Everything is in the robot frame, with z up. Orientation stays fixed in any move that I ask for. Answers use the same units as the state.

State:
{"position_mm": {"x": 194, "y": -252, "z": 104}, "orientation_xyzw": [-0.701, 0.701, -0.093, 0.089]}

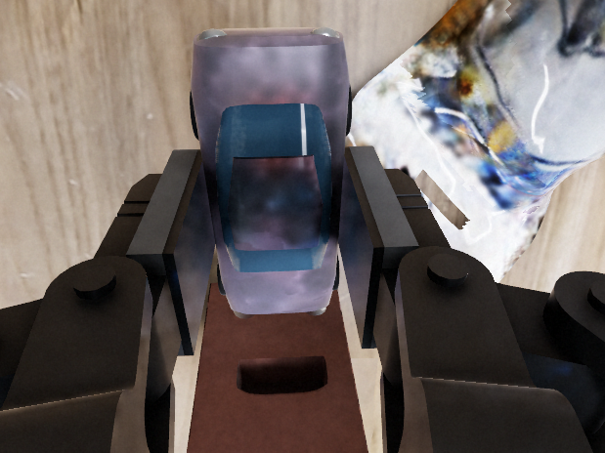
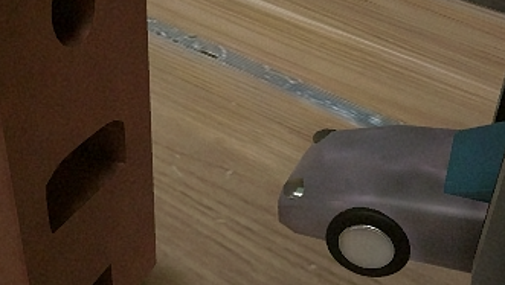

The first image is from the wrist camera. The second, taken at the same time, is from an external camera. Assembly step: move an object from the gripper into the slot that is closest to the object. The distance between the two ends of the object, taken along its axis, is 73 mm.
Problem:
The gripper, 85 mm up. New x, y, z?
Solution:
{"x": 194, "y": -252, "z": 189}
